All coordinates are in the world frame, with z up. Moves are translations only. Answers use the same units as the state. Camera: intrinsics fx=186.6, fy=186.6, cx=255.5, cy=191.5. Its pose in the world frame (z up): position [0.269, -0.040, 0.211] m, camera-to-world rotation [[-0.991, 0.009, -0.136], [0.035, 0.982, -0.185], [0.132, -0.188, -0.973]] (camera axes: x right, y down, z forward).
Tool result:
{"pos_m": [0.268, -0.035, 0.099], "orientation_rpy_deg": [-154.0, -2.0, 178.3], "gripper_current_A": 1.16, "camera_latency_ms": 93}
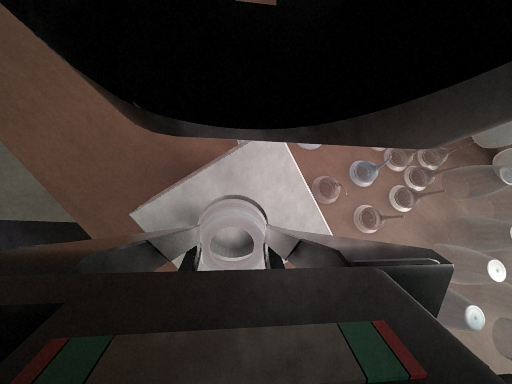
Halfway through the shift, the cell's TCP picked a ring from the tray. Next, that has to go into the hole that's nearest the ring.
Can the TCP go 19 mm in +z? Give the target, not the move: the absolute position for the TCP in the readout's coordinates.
[0.268, -0.035, 0.118]
